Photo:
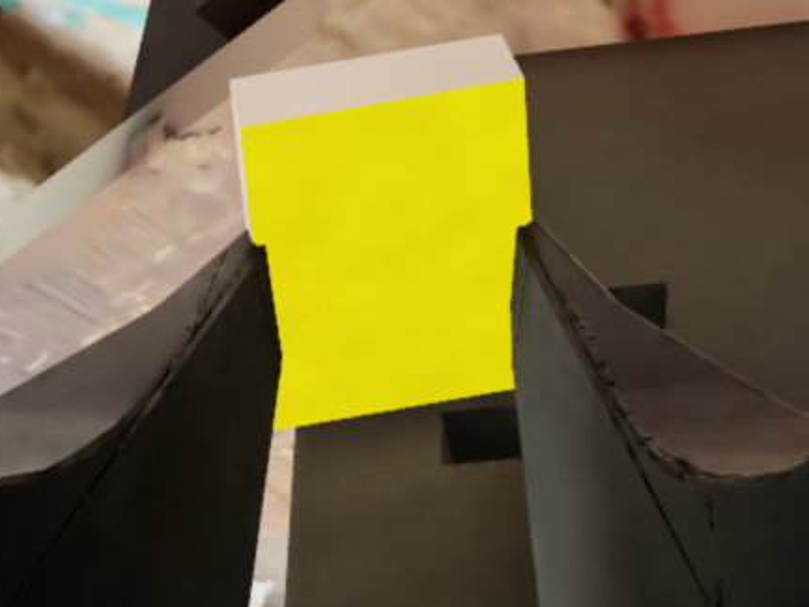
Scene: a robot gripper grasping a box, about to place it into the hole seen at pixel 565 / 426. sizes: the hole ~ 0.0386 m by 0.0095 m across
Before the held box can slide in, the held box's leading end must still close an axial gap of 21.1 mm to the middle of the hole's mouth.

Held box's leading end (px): [402, 382]
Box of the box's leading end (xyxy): [263, 338, 540, 430]
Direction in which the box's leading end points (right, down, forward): [-0.05, 0.74, 0.67]
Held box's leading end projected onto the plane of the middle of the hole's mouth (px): [424, 457]

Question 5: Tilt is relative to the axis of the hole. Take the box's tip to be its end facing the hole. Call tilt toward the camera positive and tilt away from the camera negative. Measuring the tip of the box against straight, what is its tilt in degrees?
+6.2°

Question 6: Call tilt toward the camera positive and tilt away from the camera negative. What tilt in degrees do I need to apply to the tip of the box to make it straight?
-6.2°

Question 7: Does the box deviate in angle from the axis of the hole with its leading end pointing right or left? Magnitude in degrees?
Left, 11.0°

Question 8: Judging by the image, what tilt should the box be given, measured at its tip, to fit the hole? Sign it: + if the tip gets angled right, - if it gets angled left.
11.0°

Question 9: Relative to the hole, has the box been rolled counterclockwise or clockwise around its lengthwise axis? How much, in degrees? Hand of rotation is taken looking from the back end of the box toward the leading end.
Counterclockwise, 13.3°

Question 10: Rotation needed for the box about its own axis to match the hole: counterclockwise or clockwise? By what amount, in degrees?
Clockwise, 13.3°

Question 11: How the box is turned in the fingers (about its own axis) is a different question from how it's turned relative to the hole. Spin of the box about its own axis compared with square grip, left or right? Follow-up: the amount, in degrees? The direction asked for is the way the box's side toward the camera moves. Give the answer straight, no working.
Right, 14.1°

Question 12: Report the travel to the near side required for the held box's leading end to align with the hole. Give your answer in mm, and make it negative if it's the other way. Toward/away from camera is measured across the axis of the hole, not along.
-0.6
